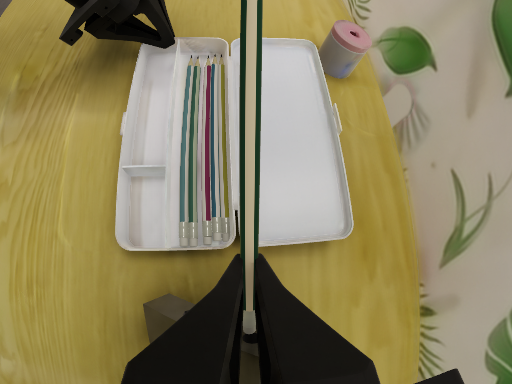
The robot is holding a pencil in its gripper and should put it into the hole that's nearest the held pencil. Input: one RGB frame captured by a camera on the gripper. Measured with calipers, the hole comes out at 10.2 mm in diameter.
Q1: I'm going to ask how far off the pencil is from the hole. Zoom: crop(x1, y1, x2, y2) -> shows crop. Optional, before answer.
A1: crop(210, 260, 310, 360)
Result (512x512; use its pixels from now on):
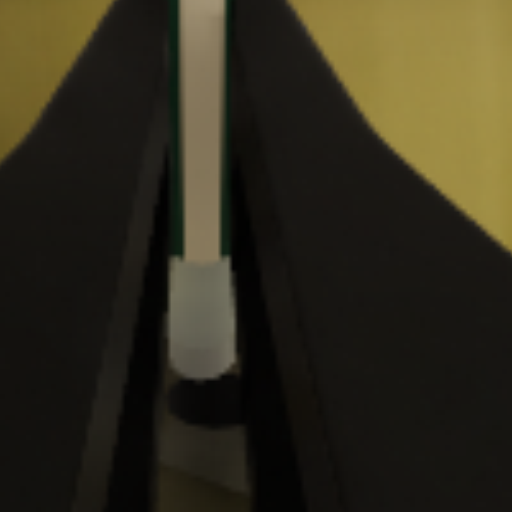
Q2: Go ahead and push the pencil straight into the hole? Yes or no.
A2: No. Tilt the pencil's tail end 16° away from the camera, pivoting on its leading end. Shift the pencil 2 mm right and 3 mm toward the camera. Then slide it straight in.
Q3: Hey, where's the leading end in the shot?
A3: (201, 359)
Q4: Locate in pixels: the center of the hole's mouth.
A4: (216, 399)
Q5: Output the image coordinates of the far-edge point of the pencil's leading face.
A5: (201, 335)
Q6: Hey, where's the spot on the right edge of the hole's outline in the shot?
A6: (268, 398)
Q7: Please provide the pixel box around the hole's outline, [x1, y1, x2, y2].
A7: [164, 371, 268, 428]
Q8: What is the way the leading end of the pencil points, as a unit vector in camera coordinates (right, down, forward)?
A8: [-0.01, 0.94, 0.34]
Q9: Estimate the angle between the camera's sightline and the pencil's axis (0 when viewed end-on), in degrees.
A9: 40°
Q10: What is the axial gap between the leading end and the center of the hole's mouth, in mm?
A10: 3 mm
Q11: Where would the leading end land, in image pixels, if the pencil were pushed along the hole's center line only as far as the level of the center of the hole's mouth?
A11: (201, 384)
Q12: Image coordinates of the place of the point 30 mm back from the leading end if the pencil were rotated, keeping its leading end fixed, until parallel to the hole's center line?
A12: (201, 96)
